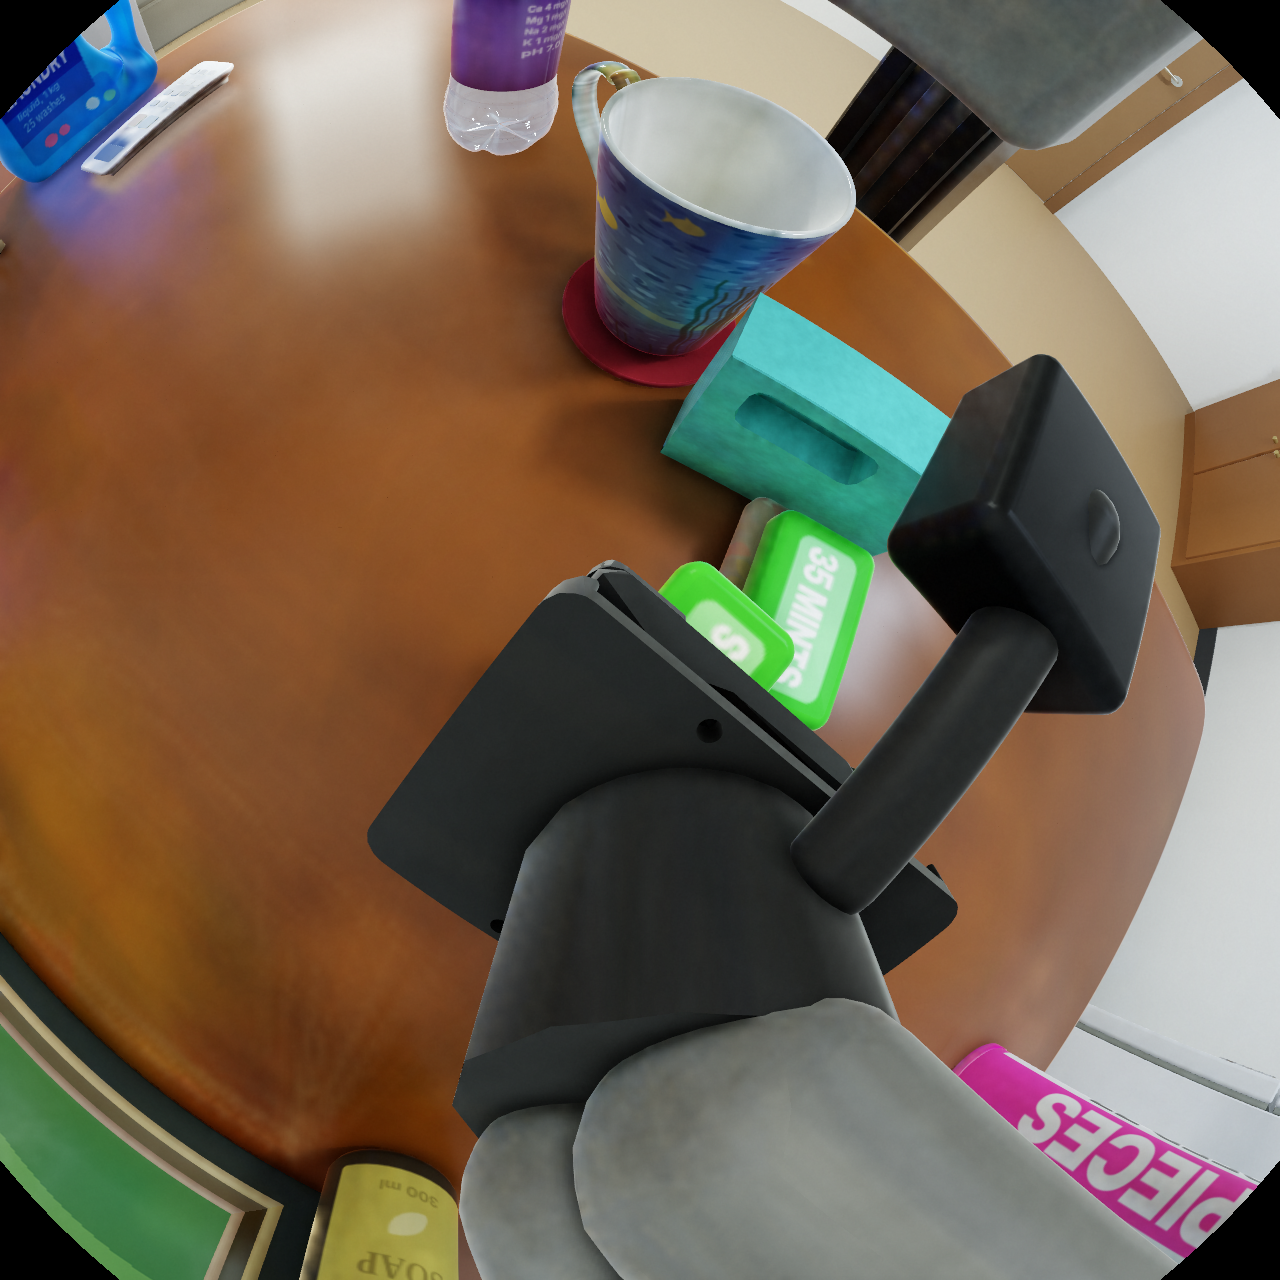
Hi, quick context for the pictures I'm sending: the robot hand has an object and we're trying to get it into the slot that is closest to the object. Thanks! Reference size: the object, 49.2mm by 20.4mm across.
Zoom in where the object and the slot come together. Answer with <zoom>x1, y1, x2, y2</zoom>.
<zoom>650, 290, 1030, 670</zoom>
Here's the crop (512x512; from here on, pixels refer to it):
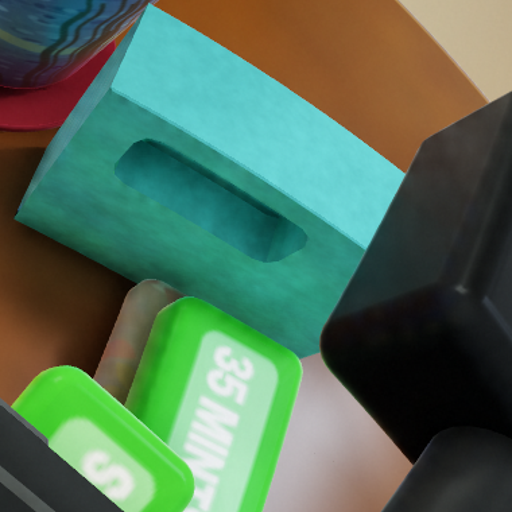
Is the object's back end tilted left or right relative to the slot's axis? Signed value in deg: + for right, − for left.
-18.1
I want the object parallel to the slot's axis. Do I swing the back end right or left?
Right
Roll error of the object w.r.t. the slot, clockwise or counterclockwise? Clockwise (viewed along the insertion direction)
Counterclockwise
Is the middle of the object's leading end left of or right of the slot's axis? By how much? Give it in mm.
1.0 mm left
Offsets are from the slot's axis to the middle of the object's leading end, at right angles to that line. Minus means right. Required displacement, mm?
-1.0 mm
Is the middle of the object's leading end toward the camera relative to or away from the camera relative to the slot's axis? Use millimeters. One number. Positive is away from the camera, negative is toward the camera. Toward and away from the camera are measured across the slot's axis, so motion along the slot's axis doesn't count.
11.0
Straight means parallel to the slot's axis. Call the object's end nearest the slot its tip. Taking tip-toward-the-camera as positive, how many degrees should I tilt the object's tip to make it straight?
-6.7 degrees
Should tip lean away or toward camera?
away
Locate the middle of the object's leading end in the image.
(131, 417)
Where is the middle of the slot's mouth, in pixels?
(211, 204)
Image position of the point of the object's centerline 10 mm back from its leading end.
(106, 448)
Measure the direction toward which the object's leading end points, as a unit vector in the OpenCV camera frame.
[0.64, -0.77, -0.01]
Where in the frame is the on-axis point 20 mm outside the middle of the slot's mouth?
(190, 265)
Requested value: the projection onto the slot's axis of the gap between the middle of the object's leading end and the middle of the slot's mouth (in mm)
60.7
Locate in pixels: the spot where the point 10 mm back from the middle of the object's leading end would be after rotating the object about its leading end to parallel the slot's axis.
(117, 453)
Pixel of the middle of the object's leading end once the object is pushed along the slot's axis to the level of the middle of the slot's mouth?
(201, 223)
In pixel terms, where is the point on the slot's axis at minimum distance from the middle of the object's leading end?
(139, 406)
